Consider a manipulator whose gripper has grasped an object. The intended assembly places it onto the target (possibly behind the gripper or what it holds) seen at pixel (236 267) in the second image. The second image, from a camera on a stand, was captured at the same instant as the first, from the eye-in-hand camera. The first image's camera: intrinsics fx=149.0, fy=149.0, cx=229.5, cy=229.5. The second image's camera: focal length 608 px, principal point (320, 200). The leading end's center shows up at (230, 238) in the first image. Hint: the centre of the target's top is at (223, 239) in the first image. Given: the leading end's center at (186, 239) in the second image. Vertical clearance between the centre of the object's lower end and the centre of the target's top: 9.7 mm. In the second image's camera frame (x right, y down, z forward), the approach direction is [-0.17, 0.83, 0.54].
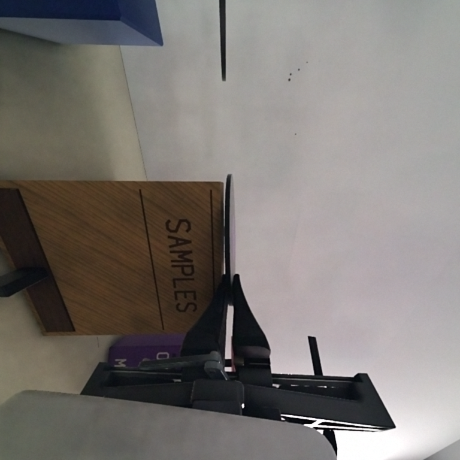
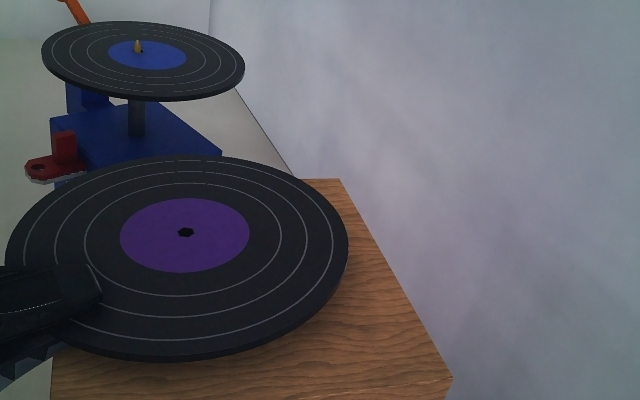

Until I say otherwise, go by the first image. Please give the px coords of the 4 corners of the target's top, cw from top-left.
(220, 180), (223, 182), (224, 261), (222, 333)
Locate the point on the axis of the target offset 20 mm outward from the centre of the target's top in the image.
(237, 239)
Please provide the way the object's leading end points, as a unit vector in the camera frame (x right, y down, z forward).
[-1.00, 0.01, 0.06]
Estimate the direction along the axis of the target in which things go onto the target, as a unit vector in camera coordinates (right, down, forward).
[-1.00, 0.00, -0.02]
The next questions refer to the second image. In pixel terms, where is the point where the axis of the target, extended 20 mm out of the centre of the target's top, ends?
(241, 233)
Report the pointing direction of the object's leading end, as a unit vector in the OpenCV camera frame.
[-0.08, 0.84, 0.53]
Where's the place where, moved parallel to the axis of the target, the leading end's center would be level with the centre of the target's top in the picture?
(185, 255)
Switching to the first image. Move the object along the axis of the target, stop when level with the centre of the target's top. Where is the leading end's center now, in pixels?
(222, 238)
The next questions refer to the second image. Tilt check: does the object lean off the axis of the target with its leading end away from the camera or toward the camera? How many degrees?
Toward, 1 deg
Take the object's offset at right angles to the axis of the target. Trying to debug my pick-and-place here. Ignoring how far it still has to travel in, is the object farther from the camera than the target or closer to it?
Farther
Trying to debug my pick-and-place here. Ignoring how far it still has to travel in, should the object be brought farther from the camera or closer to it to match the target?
Closer
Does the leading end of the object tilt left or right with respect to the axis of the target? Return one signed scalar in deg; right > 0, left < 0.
5
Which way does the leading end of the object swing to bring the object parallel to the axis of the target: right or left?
Left
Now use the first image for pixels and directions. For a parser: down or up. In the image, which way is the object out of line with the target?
up
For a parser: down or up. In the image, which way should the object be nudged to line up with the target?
down
